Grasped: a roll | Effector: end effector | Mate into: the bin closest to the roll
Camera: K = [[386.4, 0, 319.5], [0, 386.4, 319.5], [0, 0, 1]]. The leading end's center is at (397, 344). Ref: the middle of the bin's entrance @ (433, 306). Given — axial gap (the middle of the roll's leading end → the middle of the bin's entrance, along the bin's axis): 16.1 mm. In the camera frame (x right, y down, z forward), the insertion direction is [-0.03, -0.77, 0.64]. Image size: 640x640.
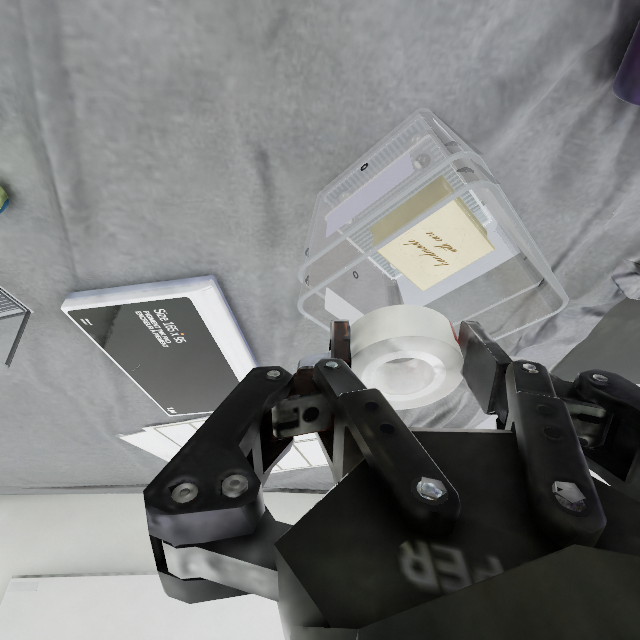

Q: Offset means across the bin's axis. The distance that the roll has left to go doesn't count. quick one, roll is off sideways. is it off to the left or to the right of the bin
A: to the left
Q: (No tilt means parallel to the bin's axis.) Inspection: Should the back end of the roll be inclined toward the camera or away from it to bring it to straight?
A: The back end should be inclined 6° away from the camera.
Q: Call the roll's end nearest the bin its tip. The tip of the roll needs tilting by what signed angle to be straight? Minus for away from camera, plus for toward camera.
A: +6°
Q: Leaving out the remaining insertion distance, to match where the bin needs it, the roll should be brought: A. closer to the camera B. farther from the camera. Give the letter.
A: A
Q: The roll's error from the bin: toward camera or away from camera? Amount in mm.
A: Away from camera, 2.7 mm.
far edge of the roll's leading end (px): (407, 377)
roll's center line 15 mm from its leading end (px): (401, 370)
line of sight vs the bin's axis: 51°
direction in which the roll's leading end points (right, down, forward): [0.01, -0.71, 0.71]
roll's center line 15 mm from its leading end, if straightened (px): (402, 371)
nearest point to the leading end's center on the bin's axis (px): (441, 332)
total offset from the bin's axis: 20.9 mm
